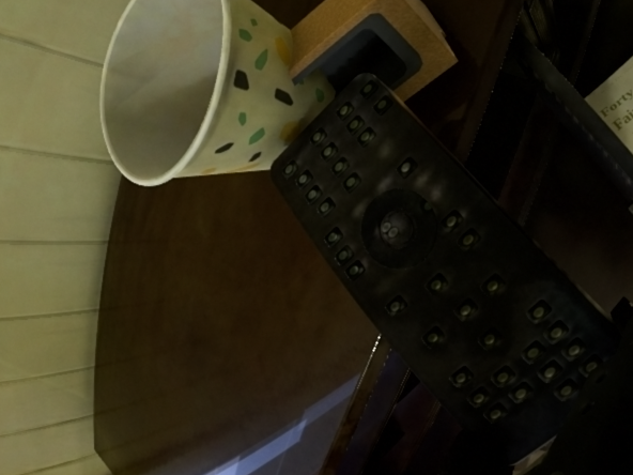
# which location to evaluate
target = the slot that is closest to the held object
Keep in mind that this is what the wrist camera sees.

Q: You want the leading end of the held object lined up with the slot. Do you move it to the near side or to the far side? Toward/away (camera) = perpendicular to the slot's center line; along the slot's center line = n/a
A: Near side

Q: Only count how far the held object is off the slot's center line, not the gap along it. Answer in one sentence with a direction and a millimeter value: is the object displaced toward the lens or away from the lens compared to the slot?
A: It is displaced 4.8 mm away from the lens.

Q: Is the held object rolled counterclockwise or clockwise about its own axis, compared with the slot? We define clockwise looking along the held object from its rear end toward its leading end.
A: Clockwise

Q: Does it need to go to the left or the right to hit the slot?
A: right

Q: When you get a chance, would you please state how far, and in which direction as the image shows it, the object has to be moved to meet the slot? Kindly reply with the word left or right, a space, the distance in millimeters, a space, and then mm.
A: right 5.4 mm

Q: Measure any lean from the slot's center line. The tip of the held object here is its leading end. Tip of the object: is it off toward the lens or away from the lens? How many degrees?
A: Toward the lens, 13°

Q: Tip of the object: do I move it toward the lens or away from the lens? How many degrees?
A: Away from the lens, 13°

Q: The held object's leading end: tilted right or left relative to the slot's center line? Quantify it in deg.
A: 23° left
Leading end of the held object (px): (327, 127)
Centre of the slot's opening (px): (334, 93)
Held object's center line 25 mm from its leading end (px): (362, 171)
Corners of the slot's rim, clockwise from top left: (258, 117), (367, 25), (411, 69), (307, 150)
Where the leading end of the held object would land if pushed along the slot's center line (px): (323, 104)
